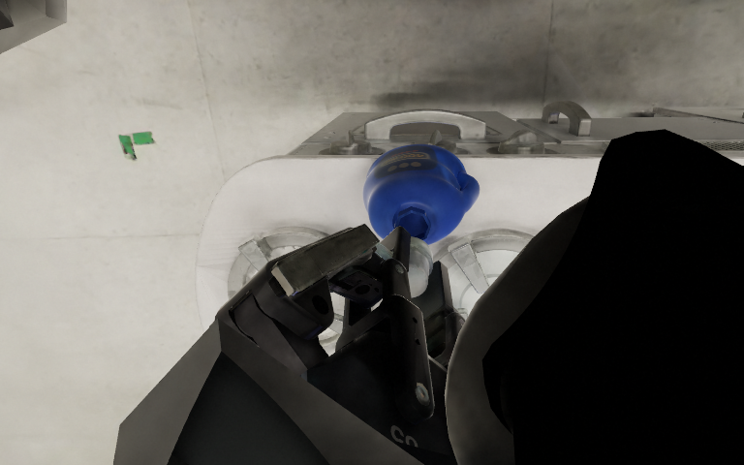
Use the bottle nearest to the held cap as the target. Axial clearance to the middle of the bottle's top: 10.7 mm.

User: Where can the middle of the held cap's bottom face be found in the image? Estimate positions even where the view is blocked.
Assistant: [409, 256]
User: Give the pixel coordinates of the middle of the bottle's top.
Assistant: [412, 227]
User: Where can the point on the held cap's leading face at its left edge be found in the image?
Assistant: [385, 256]
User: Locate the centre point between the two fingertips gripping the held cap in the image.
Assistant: [410, 257]
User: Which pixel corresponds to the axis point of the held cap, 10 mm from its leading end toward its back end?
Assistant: [408, 266]
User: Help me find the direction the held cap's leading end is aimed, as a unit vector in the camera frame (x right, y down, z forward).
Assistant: [0.10, -0.50, 0.86]
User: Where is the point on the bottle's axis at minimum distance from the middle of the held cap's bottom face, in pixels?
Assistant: [412, 235]
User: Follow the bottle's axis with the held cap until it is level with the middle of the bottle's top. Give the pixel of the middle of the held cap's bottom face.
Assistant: [409, 247]
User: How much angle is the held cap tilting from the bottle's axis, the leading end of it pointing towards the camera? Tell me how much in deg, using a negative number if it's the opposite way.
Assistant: 7
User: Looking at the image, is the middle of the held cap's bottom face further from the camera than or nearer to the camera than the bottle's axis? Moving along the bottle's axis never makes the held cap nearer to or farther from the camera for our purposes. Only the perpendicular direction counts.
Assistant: further
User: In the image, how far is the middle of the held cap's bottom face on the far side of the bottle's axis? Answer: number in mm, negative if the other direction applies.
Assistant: 11.7
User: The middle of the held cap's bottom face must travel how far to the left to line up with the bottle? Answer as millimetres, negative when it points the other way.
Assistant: -2.1
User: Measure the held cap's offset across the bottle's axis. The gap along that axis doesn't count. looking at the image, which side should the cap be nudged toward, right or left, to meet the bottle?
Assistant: right
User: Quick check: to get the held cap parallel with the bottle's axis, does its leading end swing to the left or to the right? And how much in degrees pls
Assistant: 1 deg left
